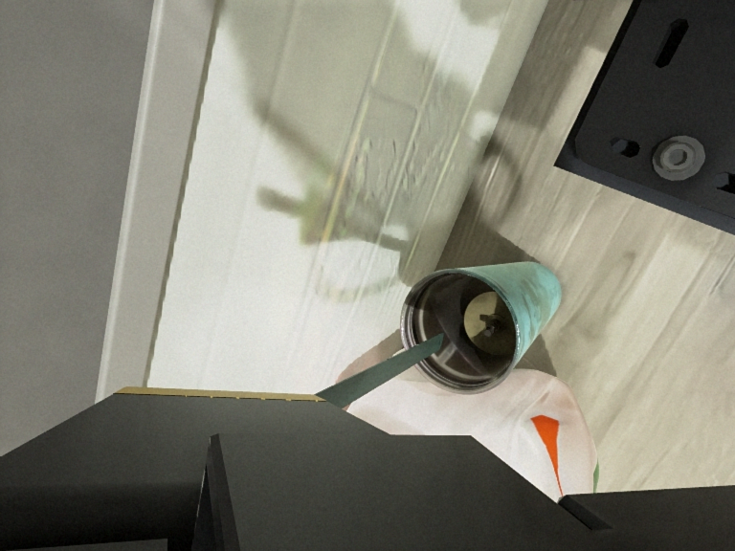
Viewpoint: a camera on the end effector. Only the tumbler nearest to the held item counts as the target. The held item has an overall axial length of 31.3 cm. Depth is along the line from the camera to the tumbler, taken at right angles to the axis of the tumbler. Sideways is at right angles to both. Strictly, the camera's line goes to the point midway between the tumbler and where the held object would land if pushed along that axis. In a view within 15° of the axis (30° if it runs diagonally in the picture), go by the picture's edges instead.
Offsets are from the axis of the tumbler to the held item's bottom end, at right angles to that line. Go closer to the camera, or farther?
Closer.
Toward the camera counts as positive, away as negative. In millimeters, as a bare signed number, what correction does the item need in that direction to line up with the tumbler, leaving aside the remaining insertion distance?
9.3
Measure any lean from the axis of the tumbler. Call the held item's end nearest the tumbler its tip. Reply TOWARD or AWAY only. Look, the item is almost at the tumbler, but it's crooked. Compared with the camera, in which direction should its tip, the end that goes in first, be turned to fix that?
TOWARD
